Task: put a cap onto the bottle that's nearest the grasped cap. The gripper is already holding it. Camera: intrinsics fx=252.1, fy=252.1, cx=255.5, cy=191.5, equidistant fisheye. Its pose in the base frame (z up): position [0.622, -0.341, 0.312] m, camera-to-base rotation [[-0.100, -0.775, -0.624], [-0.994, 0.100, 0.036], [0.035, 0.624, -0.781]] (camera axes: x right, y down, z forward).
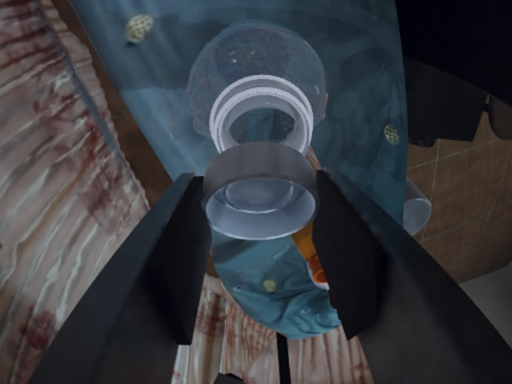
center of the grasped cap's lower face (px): [259, 180]
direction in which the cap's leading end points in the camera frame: [-0.04, -0.79, 0.61]
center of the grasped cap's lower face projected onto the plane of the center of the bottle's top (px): [257, 163]

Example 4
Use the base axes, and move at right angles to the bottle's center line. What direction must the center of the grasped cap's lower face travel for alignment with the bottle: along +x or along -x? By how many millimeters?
7.3 mm +x

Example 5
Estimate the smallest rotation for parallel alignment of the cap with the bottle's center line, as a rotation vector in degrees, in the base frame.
[1, 14, 0]

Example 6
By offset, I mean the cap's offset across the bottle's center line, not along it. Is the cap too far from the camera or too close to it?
Too far from the camera, by 7.3 mm.

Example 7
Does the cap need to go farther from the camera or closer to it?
Closer to the camera, by 7.3 mm.

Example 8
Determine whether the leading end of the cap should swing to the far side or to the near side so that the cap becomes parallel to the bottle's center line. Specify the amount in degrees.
14° to the far side

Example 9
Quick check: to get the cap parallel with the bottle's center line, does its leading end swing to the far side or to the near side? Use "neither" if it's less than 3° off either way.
far side

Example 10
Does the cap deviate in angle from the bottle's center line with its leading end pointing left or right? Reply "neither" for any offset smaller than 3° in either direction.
neither

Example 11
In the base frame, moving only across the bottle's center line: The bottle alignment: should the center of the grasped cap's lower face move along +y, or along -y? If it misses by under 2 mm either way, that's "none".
-y
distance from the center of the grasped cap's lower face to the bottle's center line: 7.8 mm
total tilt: 14°
